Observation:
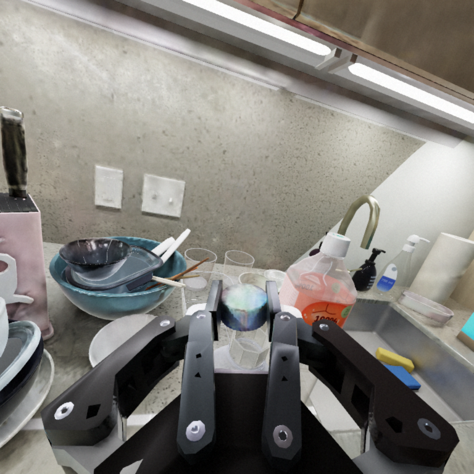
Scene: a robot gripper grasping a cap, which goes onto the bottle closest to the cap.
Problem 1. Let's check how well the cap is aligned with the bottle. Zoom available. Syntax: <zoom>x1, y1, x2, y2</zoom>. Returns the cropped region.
<zoom>180, 280, 290, 390</zoom>
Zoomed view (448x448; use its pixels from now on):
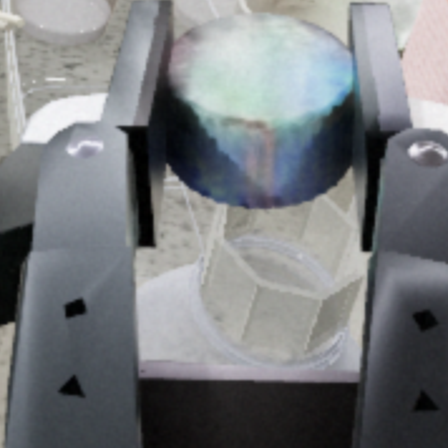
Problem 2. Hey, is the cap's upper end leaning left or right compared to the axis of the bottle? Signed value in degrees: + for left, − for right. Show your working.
Leading end at [258, 140]
10 mm back along its center line: [259, 92]
If it were straight, that would be at [272, 93]
The difference has a component of 12.8 px left
At about 5.91 px/mm, that's 12.8 / 5.91 = 2.2 mm
Its upper end leans asin(2.2 / 10) = 13° that way, so its leading end points right
Final answer: 13
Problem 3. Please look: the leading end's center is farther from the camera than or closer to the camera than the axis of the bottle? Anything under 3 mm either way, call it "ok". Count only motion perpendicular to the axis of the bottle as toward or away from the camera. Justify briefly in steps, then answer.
Leading end at [258, 140], bottle at [290, 232]
Gap along the axis ≈ 15.4 mm
Pushed straight on, it lands at [238, 209]
Its miss has a component of 2.8 px farther from the camera
Scale that way ≈ 3.98 px/mm
Offset = 2.8 / 3.98 = 0.7 mm
Final answer: ok
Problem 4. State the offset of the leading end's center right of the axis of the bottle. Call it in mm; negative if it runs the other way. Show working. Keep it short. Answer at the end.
Leading end at [258, 140], bottle at [290, 232]
Gap along the axis ≈ 15.4 mm
Pushed straight on, it lands at [238, 209]
Its miss has a component of 57.1 px left
Scale that way ≈ 5.69 px/mm
Offset = 57.1 / 5.69 = 10.0 mm
Final answer: -10.0
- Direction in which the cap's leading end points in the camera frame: [-0.01, 0.95, 0.32]
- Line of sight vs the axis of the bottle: 49 deg
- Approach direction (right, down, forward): [-0.23, 0.92, 0.33]
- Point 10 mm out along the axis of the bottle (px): [305, 188]
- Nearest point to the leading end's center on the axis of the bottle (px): [313, 163]
